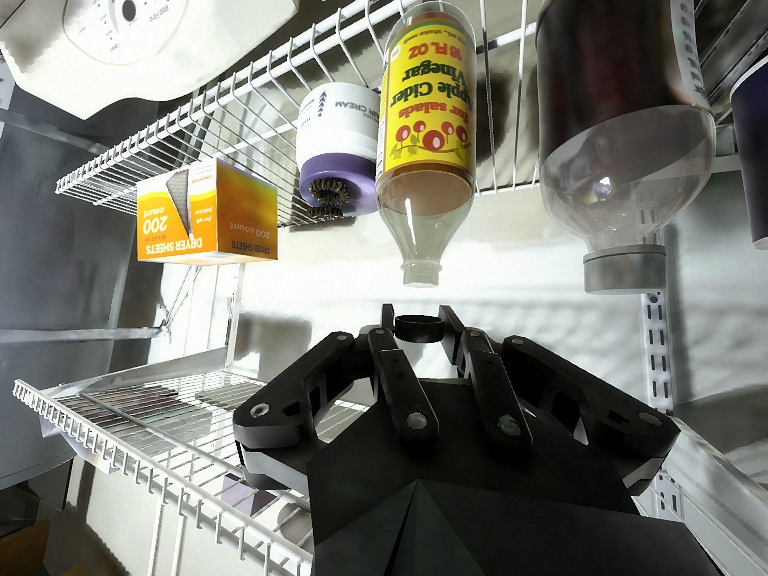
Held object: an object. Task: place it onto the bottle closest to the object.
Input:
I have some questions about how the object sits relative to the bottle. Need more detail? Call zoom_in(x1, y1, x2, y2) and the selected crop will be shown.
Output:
zoom_in(380, 260, 490, 370)
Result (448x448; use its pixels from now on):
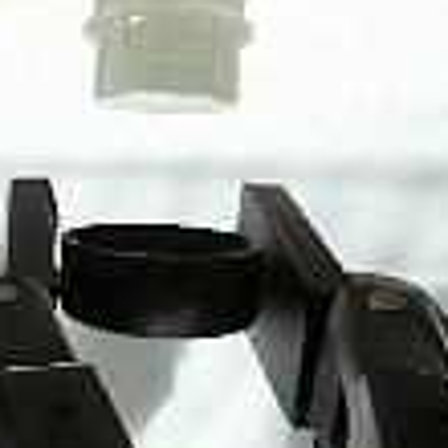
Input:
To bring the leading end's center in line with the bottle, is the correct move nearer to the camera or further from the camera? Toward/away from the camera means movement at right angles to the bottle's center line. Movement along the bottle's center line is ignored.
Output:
Further
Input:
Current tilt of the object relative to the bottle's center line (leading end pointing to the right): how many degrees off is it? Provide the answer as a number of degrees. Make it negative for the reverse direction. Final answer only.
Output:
0
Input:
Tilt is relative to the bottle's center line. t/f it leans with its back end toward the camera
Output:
false
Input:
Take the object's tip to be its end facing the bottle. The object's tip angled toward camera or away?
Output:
toward
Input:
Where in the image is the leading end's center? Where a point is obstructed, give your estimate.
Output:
(160, 238)
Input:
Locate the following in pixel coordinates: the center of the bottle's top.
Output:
(164, 106)
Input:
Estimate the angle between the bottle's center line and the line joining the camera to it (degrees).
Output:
82 degrees
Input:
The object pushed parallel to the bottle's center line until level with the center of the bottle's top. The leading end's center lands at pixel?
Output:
(166, 91)
